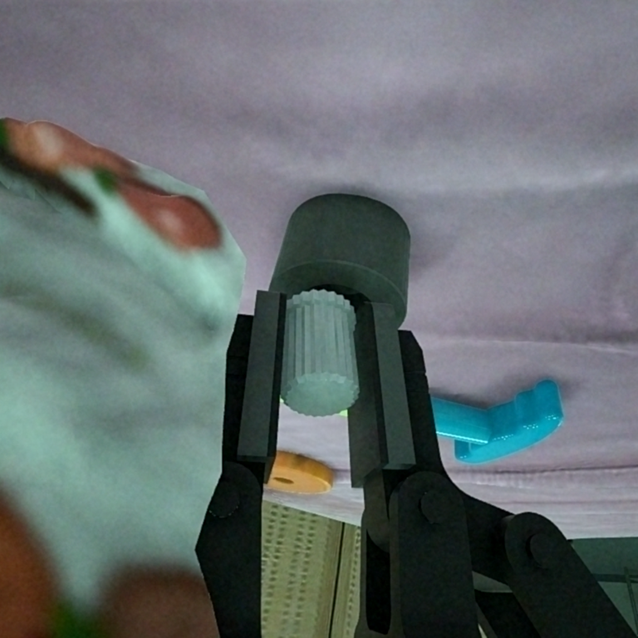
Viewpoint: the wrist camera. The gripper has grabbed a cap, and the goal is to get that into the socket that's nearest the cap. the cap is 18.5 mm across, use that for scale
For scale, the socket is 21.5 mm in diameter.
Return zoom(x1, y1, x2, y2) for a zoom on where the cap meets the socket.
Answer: zoom(170, 160, 450, 440)
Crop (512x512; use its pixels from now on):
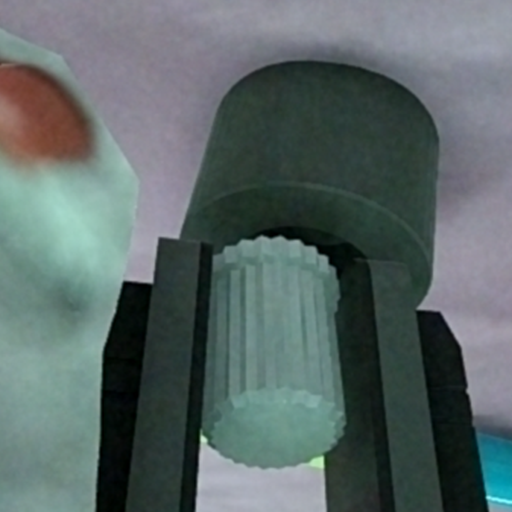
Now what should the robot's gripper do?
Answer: Swing the cap's tail end 10° to the left and 10° further from the camera, pivoting on its leading end. Move the cap 4.4 mm to the right and 9.5 mm further from the camera. Then guide it straight in.
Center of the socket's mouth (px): (302, 272)
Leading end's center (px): (268, 286)
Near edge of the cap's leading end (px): (274, 235)
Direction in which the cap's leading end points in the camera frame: [-0.03, -0.73, 0.68]
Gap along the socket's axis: 10.2 mm
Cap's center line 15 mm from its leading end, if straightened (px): (248, 385)
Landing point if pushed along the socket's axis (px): (280, 228)
